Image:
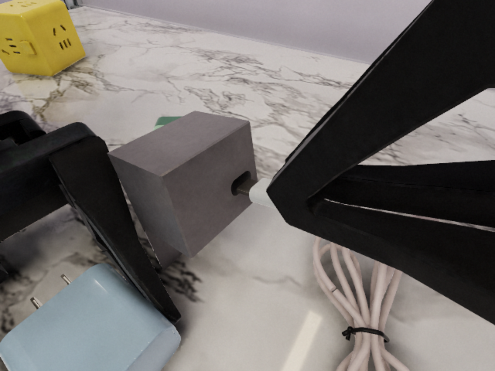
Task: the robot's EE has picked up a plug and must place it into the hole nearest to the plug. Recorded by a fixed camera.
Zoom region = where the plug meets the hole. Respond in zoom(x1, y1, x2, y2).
zoom(210, 140, 310, 240)
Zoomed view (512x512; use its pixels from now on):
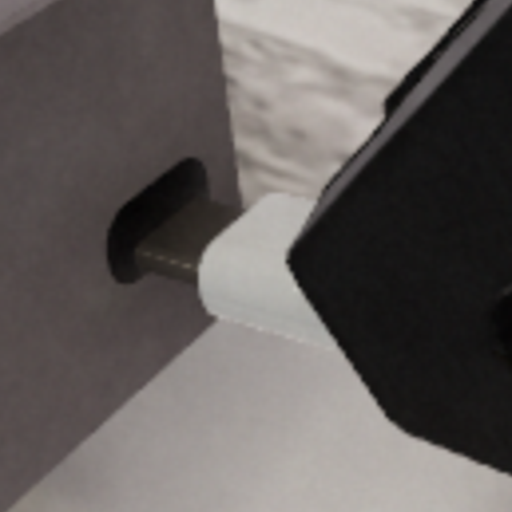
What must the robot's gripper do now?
Swing the plug's back end 4 deg down in the image and 4 deg farther from the camera, pivoting on its leading end. Shift the plug 0.7 mm up in the image. Then slide it straight in.
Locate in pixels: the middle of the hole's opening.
[159, 220]
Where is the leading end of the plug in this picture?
[169, 233]
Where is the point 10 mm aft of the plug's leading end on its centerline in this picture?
[276, 260]
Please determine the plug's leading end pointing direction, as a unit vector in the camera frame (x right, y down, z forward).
[-0.76, -0.19, 0.62]
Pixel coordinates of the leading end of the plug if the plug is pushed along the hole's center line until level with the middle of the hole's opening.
[159, 229]
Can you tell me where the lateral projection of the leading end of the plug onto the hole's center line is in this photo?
[169, 224]
